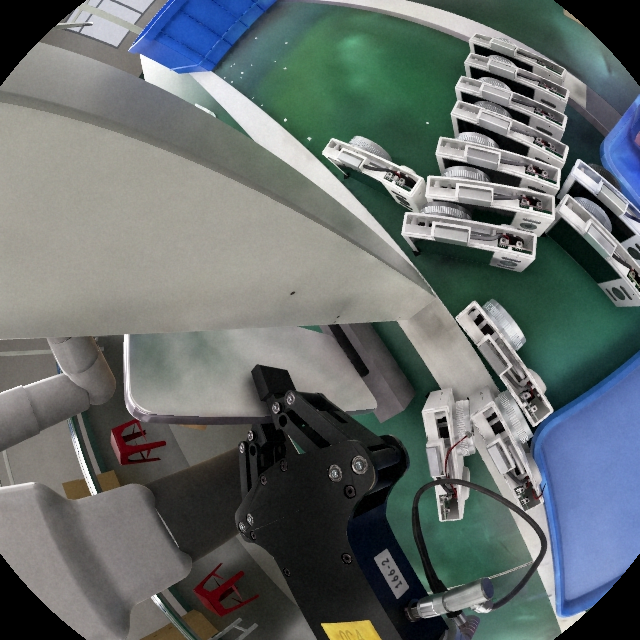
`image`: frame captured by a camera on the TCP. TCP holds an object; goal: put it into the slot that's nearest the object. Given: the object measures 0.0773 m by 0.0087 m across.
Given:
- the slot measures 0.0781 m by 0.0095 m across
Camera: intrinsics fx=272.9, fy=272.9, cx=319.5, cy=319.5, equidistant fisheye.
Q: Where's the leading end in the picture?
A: x=352, y=372
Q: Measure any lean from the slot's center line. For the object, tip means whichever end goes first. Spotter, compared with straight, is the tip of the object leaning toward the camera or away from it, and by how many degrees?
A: Toward the camera, 8°
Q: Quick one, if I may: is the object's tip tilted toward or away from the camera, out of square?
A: Toward
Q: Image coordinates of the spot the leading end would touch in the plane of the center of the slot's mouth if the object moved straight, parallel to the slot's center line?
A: x=358, y=369
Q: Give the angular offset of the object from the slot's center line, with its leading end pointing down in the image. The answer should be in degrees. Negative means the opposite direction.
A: 15
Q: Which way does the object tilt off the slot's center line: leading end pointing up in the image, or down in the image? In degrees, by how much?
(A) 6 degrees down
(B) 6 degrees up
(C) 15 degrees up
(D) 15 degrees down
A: D
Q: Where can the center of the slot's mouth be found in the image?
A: x=341, y=338
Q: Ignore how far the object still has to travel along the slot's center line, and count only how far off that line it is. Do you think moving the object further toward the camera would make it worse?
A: Yes
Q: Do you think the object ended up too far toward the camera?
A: Yes
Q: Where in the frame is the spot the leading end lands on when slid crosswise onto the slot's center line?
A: x=335, y=338
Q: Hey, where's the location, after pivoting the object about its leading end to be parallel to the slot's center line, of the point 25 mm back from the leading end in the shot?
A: x=339, y=378
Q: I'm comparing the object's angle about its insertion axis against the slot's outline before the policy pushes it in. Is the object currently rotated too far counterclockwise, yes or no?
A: Yes.
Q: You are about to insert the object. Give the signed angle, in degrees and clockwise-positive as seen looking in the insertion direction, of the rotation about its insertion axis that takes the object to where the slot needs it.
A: +9°
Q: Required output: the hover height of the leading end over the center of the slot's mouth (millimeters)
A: 12.1
